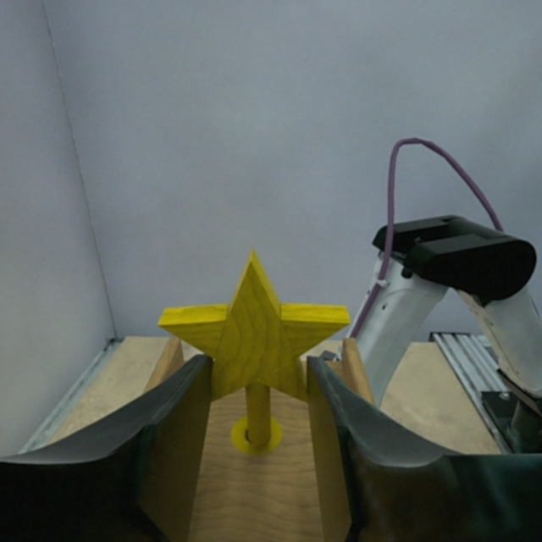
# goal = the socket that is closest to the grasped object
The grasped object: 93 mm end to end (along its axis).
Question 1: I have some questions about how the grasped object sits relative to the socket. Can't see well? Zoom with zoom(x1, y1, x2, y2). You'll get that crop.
zoom(190, 370, 330, 510)
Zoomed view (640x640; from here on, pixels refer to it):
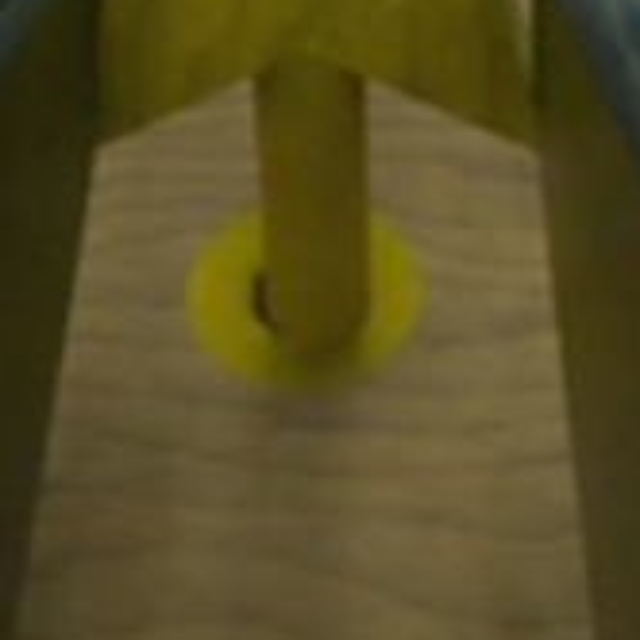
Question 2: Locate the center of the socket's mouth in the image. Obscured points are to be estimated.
(304, 287)
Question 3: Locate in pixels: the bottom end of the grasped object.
(321, 319)
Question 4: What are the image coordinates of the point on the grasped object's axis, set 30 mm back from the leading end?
(310, 97)
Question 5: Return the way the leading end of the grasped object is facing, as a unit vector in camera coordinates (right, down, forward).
[0.02, 0.88, 0.47]
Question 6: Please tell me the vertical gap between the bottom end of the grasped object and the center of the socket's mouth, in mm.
2 mm
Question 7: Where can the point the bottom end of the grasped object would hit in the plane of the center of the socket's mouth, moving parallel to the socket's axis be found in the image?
(322, 336)
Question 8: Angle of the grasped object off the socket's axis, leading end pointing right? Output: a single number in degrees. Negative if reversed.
0
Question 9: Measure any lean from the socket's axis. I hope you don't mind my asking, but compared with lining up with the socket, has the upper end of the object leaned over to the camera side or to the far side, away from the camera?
Camera side
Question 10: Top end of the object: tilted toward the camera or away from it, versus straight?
Toward
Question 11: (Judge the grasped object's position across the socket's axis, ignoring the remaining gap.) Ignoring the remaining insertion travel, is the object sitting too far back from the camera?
No.
